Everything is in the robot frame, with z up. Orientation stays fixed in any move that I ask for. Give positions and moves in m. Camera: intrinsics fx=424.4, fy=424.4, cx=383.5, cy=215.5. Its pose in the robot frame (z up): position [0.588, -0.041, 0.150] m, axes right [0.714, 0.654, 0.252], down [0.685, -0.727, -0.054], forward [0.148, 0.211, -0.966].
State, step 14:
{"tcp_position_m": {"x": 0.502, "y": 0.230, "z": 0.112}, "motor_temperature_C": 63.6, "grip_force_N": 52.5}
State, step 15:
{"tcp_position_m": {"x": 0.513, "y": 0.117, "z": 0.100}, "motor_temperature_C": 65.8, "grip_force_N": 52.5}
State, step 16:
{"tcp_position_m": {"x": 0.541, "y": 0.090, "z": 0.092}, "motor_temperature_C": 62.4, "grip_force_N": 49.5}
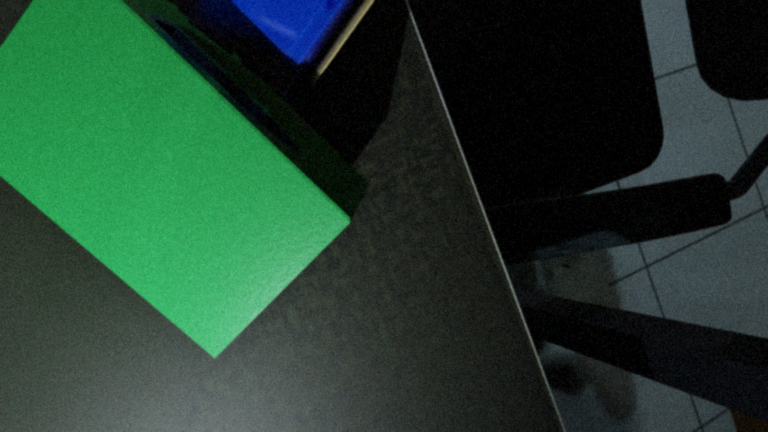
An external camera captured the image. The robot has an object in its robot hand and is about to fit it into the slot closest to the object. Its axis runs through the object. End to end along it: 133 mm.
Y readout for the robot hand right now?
0.090
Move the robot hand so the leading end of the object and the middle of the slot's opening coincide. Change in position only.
{"x": 0.005, "y": -0.007, "z": 0.006}
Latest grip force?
49.5 N
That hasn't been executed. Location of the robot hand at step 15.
{"x": 0.513, "y": 0.117, "z": 0.100}
